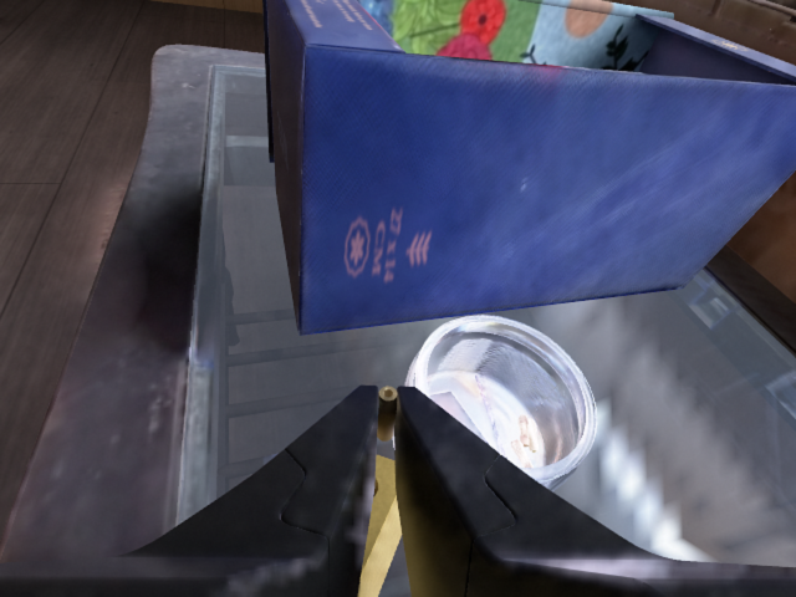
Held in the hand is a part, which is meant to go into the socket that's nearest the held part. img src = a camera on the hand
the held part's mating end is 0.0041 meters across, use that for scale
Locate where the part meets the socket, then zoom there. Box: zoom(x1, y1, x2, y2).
zoom(290, 330, 500, 540)
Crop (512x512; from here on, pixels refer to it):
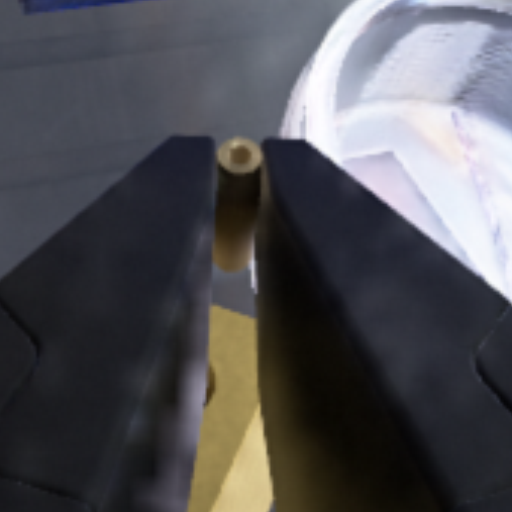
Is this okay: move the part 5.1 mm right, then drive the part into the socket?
Not yet. That move goes the wrong way. Swing the part's back end 13.7° away from the camera, pivoting on its leading end. Move the part 5.1 mm left. Then guide it straight in.
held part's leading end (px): (231, 255)
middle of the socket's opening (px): (172, 381)
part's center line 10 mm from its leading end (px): (236, 193)
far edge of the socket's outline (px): (175, 344)
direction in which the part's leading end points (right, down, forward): [-0.07, 0.77, 0.64]
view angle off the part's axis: 31.8°
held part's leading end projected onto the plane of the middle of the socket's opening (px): (221, 380)
